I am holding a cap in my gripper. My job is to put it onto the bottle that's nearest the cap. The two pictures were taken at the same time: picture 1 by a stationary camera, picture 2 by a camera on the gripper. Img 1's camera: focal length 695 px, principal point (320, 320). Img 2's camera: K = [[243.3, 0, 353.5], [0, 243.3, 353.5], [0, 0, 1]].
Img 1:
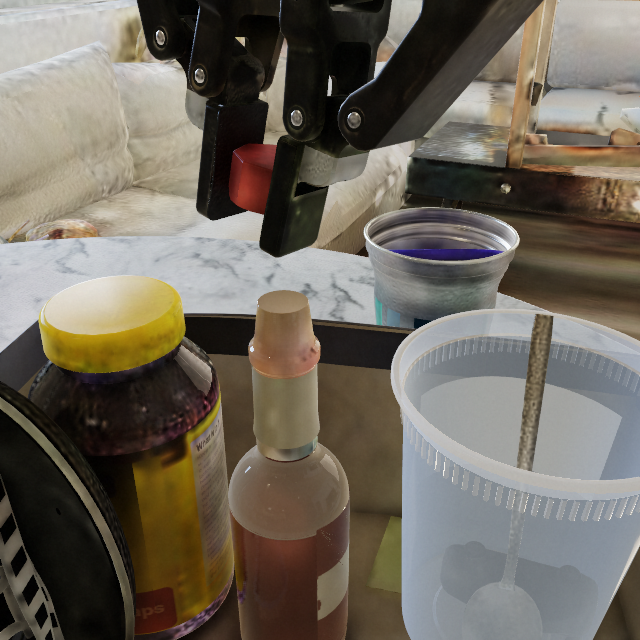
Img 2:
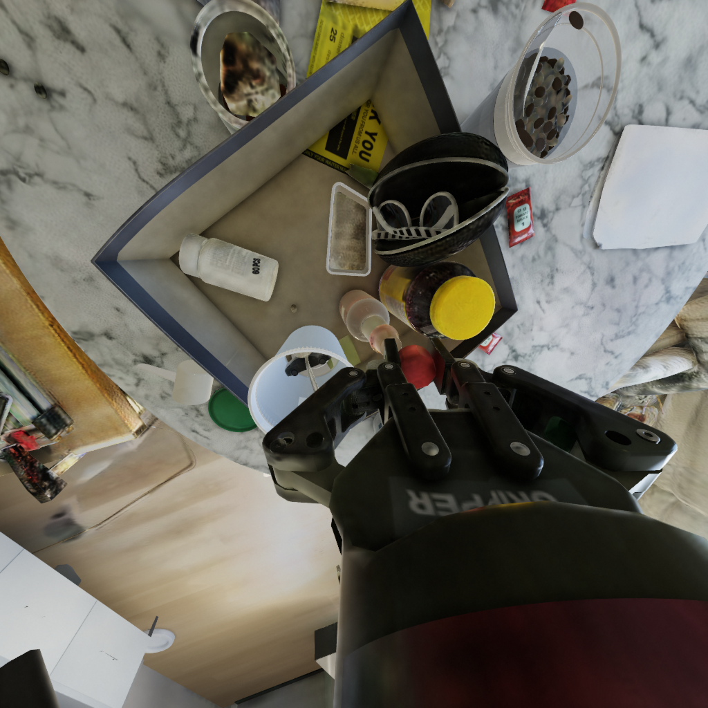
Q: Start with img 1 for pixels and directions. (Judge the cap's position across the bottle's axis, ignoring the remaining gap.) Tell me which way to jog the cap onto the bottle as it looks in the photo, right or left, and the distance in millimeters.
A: Right, 4.3 millimeters

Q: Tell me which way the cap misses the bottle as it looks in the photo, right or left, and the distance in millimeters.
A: Left, 4.3 millimeters

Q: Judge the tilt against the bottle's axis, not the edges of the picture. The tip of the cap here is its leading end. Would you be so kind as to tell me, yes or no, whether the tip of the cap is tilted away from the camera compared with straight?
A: Yes

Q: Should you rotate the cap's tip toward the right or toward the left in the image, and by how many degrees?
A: Toward the right, 11°
